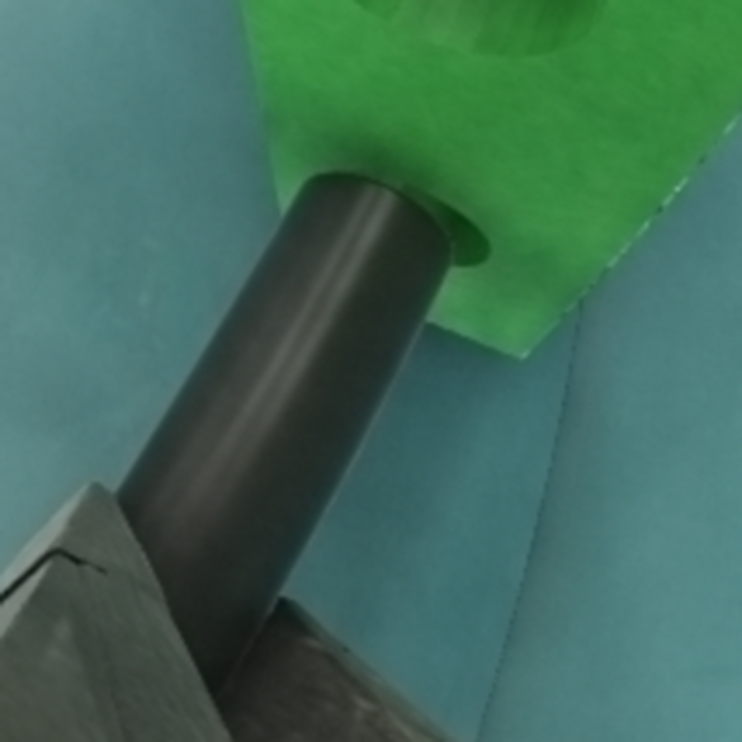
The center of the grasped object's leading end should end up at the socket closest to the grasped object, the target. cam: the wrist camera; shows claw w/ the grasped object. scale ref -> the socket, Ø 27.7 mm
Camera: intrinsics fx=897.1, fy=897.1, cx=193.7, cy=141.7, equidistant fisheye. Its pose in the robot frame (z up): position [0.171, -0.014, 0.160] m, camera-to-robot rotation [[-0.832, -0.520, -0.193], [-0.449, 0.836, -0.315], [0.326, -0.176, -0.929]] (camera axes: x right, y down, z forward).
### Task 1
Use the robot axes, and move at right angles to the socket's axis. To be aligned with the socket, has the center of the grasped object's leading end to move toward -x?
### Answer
Yes
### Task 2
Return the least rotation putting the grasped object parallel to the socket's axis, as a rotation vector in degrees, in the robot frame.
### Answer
[-5, 0, 6]
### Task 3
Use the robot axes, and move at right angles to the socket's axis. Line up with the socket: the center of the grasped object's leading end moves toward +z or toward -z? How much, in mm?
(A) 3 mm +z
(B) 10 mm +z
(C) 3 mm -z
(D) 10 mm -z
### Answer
D
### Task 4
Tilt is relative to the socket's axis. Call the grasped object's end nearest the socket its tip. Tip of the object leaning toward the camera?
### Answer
No
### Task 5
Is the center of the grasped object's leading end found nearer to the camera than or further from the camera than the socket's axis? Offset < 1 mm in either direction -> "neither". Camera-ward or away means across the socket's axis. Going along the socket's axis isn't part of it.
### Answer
Nearer
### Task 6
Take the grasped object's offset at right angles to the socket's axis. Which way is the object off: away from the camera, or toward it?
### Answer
toward
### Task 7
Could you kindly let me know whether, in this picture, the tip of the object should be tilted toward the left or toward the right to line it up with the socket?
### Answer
The tip should be tilted toward the left.
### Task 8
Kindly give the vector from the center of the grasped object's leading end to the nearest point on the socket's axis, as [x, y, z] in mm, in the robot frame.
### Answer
[-8.2, 0.0, -10.3]
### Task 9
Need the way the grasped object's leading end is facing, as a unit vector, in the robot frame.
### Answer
[-0.11, -0.99, -0.09]
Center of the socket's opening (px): [400, 220]
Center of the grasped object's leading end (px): [377, 222]
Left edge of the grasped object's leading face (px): [301, 184]
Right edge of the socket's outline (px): [488, 259]
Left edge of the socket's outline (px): [312, 182]
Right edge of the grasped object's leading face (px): [454, 261]
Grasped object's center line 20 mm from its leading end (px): [306, 355]
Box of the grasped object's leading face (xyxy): [301, 168, 456, 271]
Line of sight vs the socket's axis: 70 deg
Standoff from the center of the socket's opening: 6 mm
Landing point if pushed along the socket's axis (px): [395, 182]
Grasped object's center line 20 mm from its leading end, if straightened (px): [312, 364]
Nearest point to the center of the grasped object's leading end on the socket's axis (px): [384, 258]
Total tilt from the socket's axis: 8 deg
